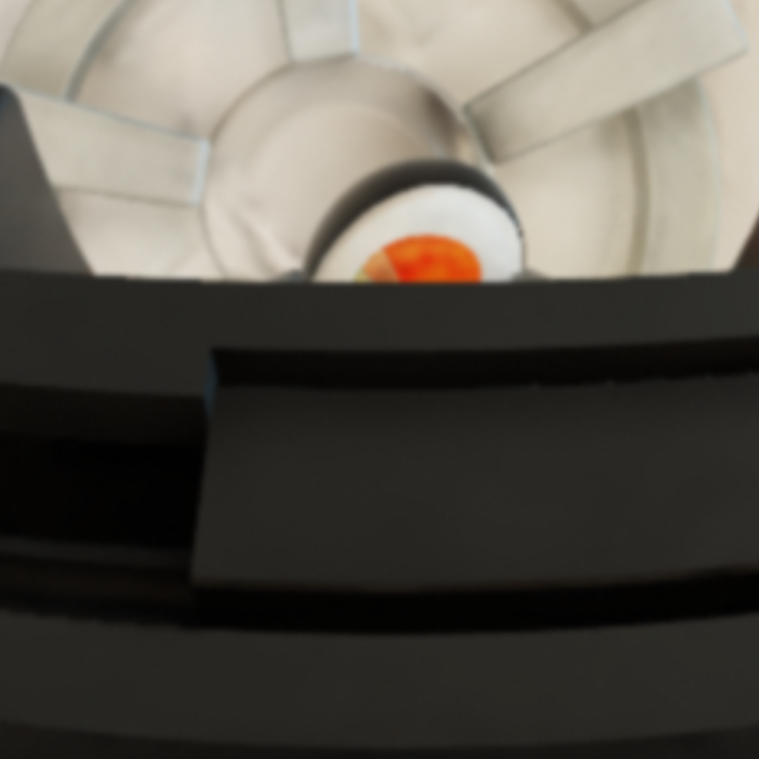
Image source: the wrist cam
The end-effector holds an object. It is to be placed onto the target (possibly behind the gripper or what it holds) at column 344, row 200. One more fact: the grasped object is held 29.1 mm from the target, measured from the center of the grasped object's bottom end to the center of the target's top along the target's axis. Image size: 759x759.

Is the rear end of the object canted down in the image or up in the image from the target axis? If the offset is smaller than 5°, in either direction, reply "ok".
down
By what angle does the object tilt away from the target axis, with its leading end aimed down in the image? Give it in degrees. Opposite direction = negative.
-8
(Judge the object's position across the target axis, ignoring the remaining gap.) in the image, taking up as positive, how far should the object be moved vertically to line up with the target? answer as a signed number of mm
+8.7 mm
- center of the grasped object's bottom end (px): [406, 266]
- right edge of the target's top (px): [452, 200]
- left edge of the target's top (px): [237, 198]
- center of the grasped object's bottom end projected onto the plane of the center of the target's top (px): [401, 252]
